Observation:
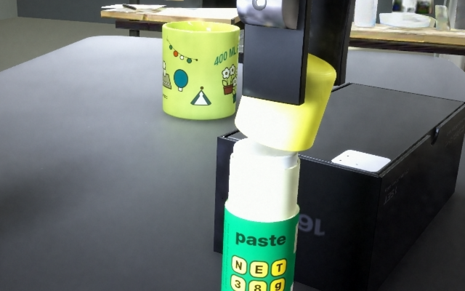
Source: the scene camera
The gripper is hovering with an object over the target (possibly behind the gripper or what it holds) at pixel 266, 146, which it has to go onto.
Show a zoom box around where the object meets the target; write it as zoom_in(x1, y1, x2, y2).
zoom_in(210, 50, 360, 200)
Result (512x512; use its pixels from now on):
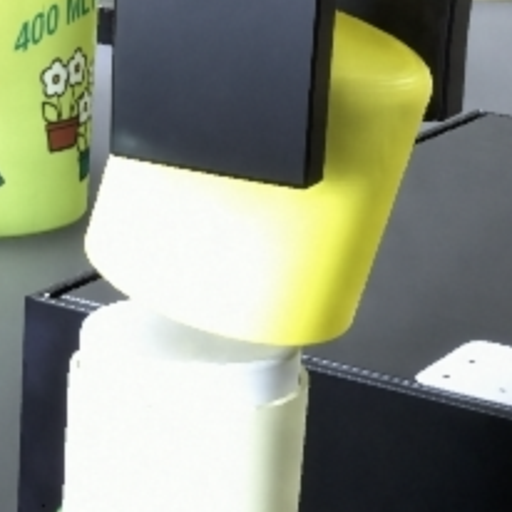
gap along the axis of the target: 6.3 mm
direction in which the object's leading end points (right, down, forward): [-0.25, 0.87, 0.41]
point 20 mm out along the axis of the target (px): (203,154)
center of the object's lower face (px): (218,277)
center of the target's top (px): (191,328)
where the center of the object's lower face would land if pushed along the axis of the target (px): (215,332)
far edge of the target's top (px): (194,294)
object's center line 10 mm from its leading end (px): (244,196)
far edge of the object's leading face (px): (224,228)
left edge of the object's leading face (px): (84,240)

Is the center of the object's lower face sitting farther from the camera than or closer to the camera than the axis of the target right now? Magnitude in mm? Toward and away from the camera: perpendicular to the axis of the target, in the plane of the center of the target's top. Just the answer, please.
closer, 0.8 mm

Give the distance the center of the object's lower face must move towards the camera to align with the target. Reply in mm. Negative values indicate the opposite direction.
-0.8
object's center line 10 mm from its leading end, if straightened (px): (224,190)
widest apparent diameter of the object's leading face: 279 px
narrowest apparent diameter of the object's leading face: 104 px

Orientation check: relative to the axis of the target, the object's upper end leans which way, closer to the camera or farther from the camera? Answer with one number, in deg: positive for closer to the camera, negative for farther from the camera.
5.4

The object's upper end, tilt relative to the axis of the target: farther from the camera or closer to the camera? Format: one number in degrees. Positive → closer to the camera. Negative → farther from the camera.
5.4
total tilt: 13.9 deg
